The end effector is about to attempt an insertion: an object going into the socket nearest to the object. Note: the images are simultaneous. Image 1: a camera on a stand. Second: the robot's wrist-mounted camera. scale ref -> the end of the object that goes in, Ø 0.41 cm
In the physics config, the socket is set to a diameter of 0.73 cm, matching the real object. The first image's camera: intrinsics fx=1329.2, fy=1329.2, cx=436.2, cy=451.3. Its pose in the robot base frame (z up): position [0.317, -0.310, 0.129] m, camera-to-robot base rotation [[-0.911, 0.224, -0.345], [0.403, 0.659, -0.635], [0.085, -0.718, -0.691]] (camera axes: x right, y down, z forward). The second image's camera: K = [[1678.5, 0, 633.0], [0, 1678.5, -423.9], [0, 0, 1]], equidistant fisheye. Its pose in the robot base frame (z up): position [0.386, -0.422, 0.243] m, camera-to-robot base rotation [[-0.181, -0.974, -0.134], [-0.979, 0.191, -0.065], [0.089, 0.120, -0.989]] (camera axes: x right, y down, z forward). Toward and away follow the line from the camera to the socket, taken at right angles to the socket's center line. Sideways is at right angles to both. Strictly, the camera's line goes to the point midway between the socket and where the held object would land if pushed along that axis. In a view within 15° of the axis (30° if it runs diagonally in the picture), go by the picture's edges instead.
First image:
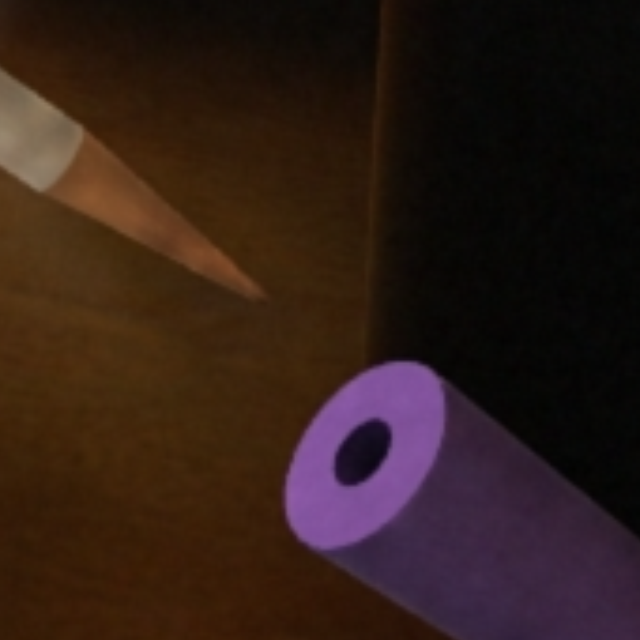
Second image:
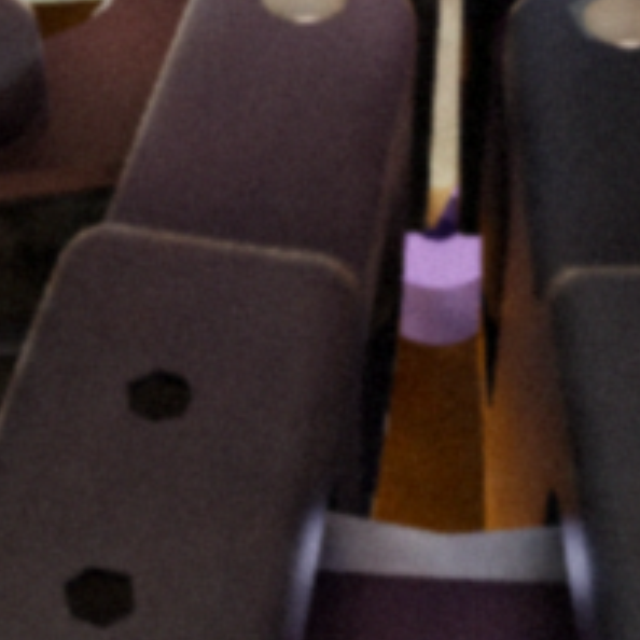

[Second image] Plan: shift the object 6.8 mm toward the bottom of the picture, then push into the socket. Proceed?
No. That move goes the wrong way. Swing the object's back end 3.9° toward the bottom of the picture, pivoting on its leading end. Shift the object 6.8 mm toward the top of the picture. Then push it straight in.
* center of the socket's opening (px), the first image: (362, 452)
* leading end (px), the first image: (269, 302)
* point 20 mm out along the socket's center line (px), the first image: (208, 342)
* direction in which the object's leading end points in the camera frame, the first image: [0.68, 0.45, 0.58]
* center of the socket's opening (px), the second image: (437, 215)
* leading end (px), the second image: (432, 225)
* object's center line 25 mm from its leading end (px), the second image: (438, 151)
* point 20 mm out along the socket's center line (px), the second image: (438, 172)
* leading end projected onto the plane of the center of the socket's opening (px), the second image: (432, 263)
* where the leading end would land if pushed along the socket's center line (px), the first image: (417, 417)
